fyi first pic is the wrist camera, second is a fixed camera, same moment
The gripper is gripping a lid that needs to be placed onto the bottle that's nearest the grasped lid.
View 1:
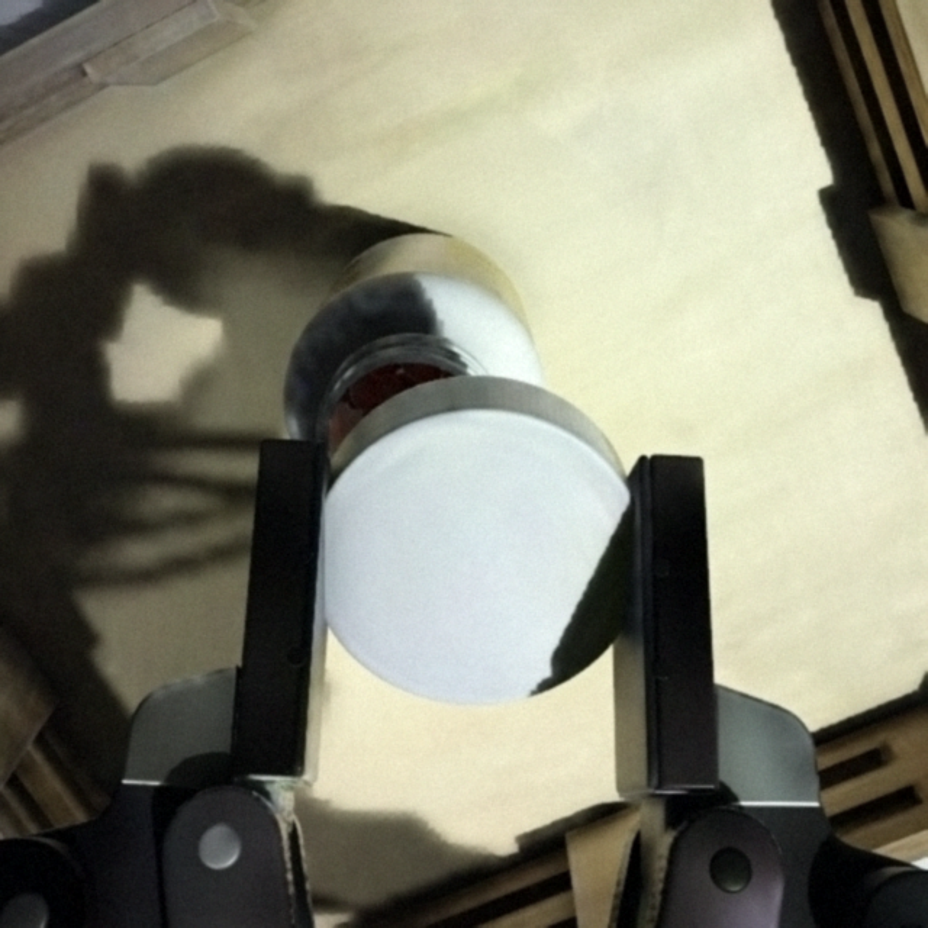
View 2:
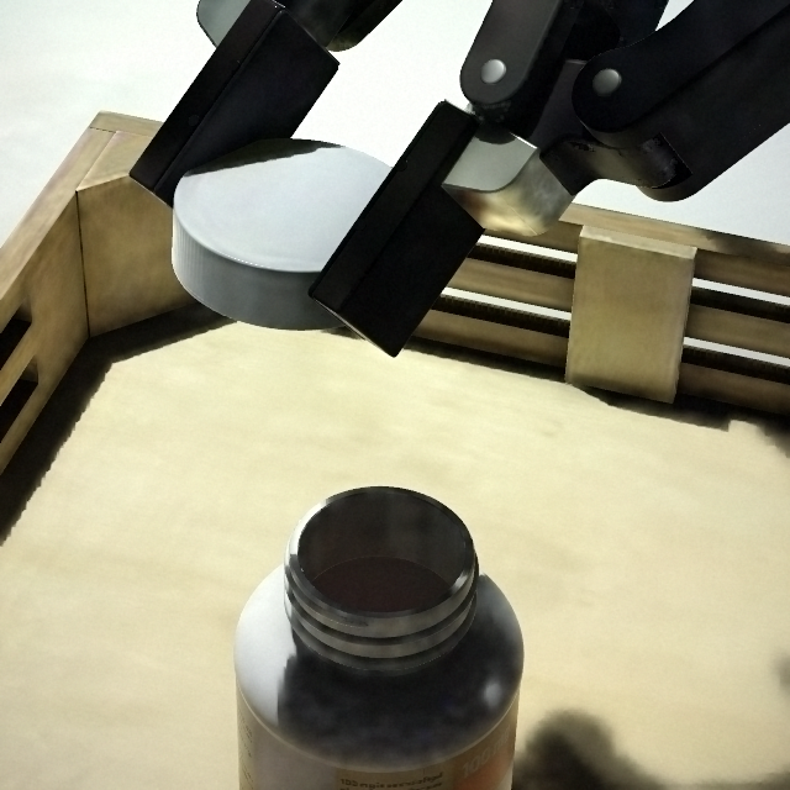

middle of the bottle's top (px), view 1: (409, 442)
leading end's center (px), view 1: (475, 523)
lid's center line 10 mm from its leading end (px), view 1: (477, 561)
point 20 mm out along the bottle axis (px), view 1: (404, 477)
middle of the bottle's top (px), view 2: (381, 550)
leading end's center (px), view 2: (293, 259)
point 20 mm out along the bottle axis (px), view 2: (384, 472)
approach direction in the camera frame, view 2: [-0.02, 0.75, 0.66]
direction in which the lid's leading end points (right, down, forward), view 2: [-0.07, 0.79, 0.61]
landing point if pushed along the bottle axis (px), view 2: (296, 550)
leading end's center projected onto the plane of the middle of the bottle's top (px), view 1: (470, 385)
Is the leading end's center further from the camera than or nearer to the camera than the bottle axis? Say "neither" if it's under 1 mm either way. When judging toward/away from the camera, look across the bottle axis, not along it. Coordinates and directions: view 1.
nearer
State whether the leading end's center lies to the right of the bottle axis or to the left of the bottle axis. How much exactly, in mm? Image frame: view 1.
right, 10.7 mm
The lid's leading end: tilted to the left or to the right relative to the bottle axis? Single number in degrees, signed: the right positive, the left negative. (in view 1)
-0.9
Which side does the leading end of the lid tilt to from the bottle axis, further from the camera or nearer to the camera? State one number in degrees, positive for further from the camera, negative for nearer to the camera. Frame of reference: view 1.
-4.6
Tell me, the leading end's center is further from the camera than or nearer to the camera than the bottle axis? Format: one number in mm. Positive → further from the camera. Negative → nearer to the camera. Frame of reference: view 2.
-0.2
